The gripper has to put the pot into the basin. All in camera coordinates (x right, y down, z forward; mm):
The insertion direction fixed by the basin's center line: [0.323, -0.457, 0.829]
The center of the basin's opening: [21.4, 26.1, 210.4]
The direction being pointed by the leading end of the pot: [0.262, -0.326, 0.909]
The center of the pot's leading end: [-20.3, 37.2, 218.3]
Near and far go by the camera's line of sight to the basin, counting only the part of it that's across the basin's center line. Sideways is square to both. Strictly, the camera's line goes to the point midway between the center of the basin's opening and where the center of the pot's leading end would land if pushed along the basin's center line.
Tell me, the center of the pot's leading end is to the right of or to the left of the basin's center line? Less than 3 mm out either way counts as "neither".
Left
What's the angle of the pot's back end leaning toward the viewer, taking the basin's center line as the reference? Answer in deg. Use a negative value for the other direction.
9
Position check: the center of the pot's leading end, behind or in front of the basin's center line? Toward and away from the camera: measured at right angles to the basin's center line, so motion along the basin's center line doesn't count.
Behind
